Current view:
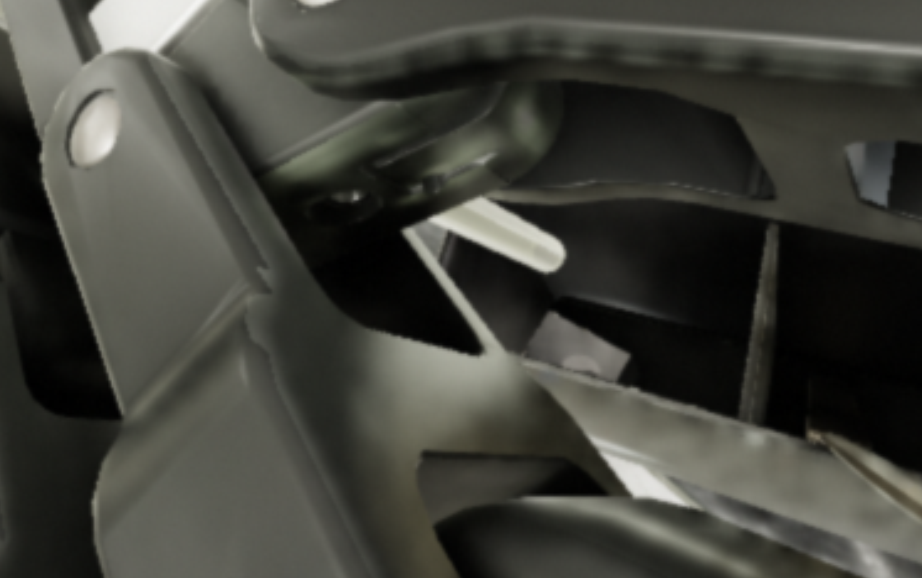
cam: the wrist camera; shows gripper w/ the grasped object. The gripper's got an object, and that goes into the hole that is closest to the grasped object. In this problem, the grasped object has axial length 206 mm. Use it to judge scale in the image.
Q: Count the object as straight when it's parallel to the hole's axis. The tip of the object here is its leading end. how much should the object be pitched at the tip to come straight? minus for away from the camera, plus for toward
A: +8°
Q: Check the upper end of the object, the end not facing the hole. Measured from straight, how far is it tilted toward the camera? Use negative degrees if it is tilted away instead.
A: 8°
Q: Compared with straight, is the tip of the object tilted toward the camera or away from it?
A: The tip is tilted 8° away from the camera.
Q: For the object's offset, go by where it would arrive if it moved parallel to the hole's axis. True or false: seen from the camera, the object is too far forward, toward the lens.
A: False
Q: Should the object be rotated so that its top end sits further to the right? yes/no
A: yes
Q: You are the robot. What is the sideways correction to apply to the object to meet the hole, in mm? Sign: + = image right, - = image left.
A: -9.5 mm
